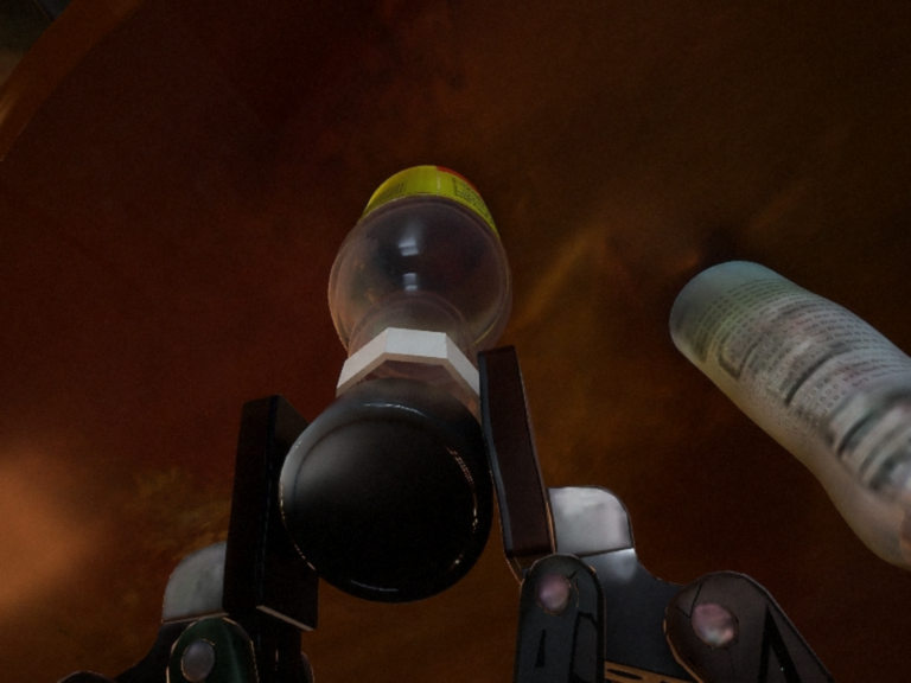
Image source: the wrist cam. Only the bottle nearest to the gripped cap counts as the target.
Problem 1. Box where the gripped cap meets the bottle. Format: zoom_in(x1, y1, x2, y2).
zoom_in(220, 280, 600, 660)
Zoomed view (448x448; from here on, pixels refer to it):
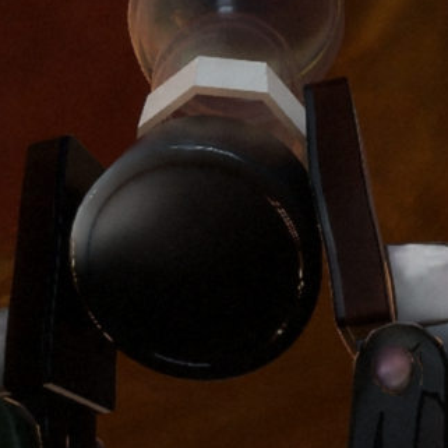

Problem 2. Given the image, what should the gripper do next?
Swing the gripped cap's back end 7° right and 9° farther from the camera, pivoting on its leading end. Shift the gripped cap 7 mm closer to the camera. Then slide it straight on.

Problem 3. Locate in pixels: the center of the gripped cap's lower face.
x=212, y=219

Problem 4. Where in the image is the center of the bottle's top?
x=221, y=168

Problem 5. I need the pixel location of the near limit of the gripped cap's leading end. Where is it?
x=223, y=113

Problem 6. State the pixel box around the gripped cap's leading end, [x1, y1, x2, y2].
[104, 113, 322, 320]

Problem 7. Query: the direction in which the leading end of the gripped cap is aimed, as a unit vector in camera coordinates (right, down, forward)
[0.07, -0.20, 0.98]

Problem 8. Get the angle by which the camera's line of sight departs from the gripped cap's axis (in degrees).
24

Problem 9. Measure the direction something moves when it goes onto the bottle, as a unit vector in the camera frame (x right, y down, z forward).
[-0.03, -0.35, 0.94]

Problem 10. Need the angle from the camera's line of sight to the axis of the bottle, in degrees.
28

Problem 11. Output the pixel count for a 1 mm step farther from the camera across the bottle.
5.5

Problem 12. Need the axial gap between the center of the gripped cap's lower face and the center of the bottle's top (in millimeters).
5

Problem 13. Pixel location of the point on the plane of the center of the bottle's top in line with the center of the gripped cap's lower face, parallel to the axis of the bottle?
x=213, y=204

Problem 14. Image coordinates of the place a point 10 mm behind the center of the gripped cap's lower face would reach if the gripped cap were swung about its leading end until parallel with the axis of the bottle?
x=208, y=255
